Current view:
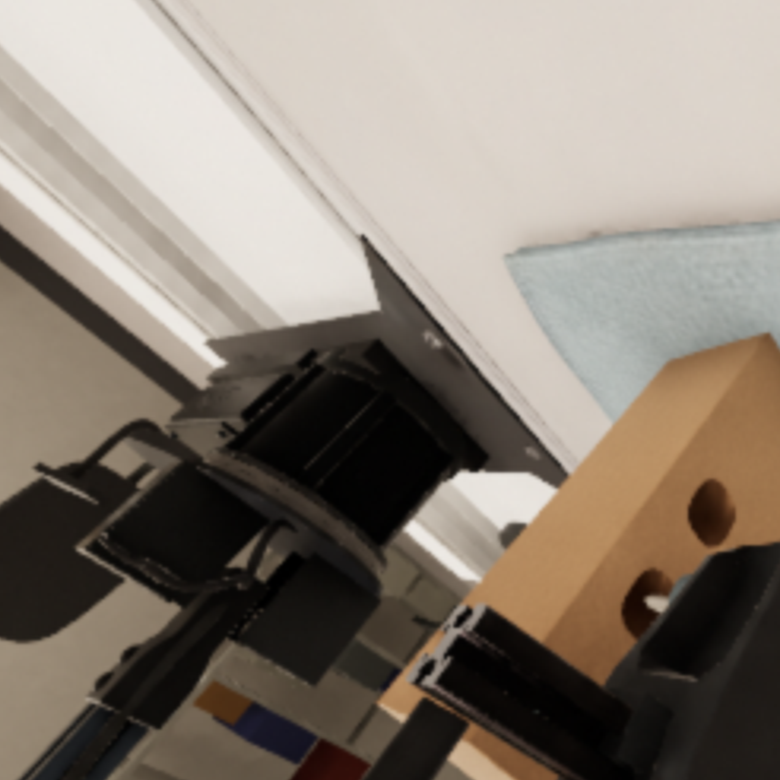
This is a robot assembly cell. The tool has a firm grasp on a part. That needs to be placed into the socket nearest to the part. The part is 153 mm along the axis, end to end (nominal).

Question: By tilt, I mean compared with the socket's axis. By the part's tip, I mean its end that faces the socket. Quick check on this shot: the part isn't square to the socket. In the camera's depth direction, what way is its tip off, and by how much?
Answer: Away from the camera, 8.7°

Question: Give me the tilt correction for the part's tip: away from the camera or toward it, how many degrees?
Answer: Toward the camera, 8.7°
